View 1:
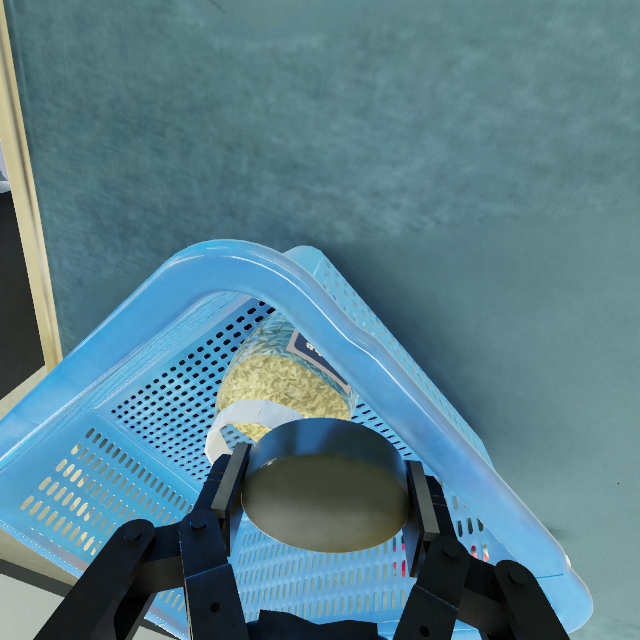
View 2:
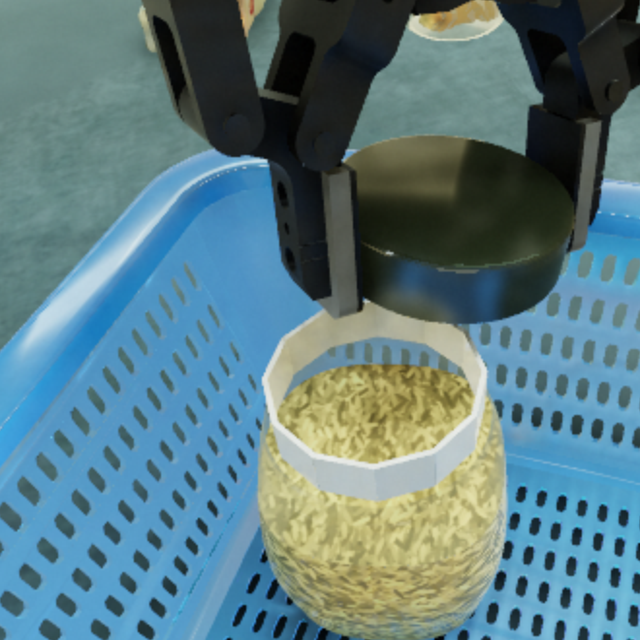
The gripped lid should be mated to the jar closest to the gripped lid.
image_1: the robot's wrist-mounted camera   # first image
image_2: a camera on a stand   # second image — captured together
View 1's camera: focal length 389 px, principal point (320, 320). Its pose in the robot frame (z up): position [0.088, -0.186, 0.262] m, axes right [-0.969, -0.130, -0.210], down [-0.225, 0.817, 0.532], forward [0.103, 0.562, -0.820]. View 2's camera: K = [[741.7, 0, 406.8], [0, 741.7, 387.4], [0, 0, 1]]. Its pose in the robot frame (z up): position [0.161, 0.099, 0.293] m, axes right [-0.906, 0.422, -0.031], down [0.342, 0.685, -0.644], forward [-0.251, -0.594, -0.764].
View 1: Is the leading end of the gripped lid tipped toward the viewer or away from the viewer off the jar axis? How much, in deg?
Away, 2°

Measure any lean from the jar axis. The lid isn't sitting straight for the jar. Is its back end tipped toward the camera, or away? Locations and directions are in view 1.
Toward

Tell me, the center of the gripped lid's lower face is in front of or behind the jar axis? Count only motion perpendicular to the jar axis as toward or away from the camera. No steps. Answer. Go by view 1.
In front

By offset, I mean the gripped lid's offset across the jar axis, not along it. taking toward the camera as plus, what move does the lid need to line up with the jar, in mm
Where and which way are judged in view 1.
-27.2 mm

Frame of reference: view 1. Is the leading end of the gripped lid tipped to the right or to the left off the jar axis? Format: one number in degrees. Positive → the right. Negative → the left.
-7
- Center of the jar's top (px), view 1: (259, 462)
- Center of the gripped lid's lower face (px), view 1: (326, 470)
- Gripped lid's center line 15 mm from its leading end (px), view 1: (324, 504)
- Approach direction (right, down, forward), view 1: [0.21, -0.53, 0.82]
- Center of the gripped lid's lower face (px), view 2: (444, 249)
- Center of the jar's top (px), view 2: (374, 374)
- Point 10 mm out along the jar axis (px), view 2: (371, 348)
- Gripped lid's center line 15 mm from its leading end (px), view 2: (451, 202)
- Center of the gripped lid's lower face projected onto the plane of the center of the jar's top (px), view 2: (444, 280)
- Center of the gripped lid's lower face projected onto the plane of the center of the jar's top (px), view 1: (331, 448)

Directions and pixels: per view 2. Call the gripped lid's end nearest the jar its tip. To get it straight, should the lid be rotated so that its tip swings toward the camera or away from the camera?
Away from the camera

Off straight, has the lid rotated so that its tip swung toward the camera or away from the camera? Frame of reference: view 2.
Toward the camera
